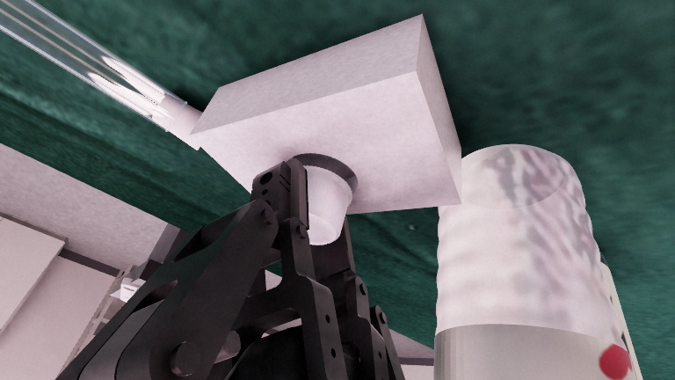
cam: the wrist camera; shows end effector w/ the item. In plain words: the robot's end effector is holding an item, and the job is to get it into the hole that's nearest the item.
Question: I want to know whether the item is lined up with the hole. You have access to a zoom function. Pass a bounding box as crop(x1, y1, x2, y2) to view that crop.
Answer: crop(220, 120, 350, 250)
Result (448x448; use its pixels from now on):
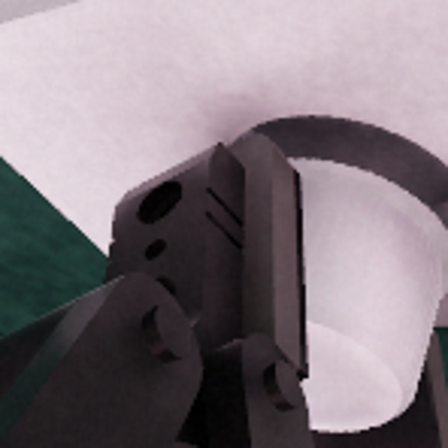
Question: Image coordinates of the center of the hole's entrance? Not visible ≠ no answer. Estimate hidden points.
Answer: [347, 204]
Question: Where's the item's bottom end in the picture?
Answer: [335, 241]
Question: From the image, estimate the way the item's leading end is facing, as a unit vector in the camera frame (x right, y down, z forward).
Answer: [0.21, -0.79, 0.58]
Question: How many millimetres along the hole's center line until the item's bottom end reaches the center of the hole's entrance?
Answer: 3 mm
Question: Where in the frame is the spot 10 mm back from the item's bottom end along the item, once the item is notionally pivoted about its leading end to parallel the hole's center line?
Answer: [317, 300]
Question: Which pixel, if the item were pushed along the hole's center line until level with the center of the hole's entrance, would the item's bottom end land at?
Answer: [339, 226]
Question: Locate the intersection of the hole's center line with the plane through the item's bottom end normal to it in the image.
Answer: [343, 219]
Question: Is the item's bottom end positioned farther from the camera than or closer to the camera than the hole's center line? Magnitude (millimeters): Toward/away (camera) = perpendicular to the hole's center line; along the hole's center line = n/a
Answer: 6 mm farther
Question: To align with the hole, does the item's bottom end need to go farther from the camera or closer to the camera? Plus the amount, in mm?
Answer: 6 mm closer
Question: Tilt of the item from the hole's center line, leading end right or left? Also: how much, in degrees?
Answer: 1° right
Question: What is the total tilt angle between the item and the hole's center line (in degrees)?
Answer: 1
